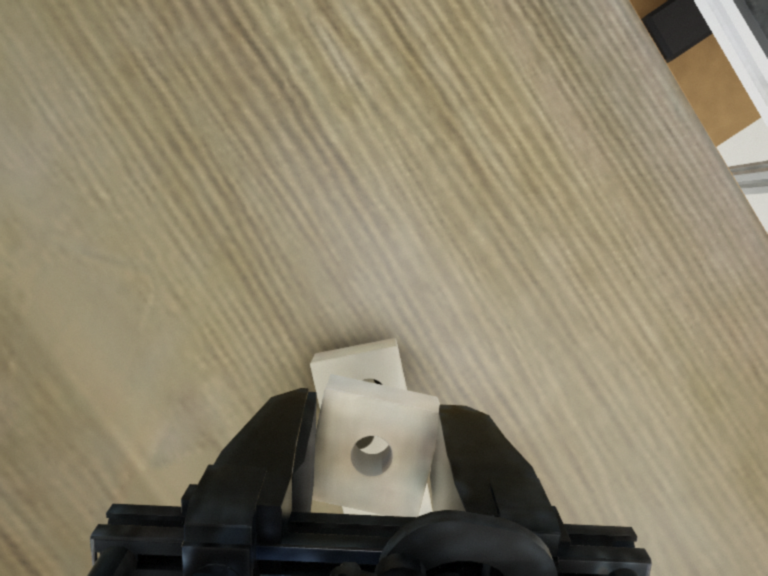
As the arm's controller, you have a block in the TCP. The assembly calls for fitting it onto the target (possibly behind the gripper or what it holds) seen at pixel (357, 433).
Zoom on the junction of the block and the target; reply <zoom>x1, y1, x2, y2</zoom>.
<zoom>260, 310, 490, 540</zoom>
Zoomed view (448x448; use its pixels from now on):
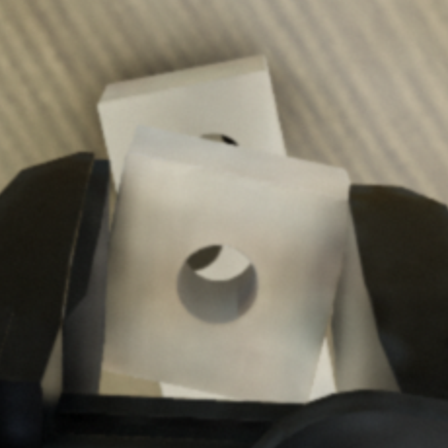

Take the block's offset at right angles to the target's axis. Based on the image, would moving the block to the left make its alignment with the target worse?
No

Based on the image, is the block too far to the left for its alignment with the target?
No

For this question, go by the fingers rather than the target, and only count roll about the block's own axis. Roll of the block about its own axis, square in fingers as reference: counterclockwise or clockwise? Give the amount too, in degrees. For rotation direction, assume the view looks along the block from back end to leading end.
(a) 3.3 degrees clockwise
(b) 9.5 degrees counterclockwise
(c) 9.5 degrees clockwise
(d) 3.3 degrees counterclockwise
c
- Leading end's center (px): (219, 245)
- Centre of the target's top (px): (190, 241)
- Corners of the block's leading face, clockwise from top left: (135, 122), (347, 168), (301, 364), (92, 320)
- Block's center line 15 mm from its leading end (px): (218, 285)
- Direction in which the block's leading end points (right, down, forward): [-0.01, -0.10, 0.99]
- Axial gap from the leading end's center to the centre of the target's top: 1.3 mm
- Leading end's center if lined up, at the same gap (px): (190, 244)
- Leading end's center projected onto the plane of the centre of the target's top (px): (219, 241)
